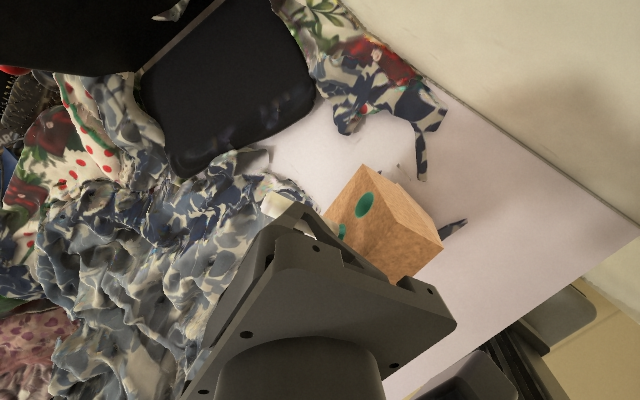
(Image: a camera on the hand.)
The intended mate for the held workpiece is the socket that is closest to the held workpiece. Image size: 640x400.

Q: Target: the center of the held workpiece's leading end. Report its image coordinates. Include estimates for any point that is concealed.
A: (335, 234)
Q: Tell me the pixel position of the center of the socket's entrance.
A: (337, 236)
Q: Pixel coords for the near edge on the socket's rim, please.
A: (342, 238)
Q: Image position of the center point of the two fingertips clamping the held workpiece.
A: (297, 214)
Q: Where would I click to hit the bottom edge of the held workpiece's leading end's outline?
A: (331, 243)
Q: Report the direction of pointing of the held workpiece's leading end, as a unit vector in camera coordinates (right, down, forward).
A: [0.86, 0.44, 0.26]
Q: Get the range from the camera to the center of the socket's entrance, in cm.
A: 18.7 cm
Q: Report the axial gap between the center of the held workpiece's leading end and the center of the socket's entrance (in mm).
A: 3.2 mm
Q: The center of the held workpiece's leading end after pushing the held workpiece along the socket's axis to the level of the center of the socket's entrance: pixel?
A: (338, 236)
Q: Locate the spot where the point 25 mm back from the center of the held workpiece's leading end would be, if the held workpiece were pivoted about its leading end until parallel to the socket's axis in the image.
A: (306, 220)
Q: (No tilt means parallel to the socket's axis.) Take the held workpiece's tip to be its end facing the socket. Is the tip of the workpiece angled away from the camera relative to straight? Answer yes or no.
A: no
